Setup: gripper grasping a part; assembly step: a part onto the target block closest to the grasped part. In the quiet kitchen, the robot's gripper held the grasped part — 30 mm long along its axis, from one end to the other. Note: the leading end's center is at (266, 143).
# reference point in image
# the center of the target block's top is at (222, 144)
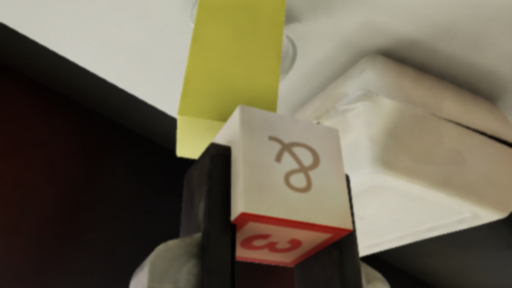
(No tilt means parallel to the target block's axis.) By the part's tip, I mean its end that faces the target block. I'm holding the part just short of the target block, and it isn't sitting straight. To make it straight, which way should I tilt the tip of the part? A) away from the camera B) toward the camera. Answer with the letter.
B

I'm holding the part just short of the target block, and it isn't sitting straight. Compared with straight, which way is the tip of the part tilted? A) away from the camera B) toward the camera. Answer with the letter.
A

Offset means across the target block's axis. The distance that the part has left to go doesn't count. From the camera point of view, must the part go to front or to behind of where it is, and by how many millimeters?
To behind, 12.7 mm

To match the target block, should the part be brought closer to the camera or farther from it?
Farther

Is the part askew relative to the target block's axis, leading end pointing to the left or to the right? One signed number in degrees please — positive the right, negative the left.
-7

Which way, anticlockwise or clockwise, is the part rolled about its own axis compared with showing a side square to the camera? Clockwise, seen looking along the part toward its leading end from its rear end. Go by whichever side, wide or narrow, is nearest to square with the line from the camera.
Clockwise

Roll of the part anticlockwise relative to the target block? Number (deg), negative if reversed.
-17

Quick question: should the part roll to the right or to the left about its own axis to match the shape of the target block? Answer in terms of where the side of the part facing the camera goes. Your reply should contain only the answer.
Left

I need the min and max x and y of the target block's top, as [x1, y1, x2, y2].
[175, 114, 276, 168]

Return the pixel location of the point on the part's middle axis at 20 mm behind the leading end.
(269, 207)

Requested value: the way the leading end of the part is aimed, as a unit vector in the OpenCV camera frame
[-0.03, -0.85, 0.52]

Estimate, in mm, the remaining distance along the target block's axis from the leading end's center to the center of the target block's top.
4.4 mm

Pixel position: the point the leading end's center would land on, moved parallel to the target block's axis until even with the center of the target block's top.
(267, 129)

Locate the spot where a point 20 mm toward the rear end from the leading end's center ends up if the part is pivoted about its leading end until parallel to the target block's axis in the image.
(260, 210)
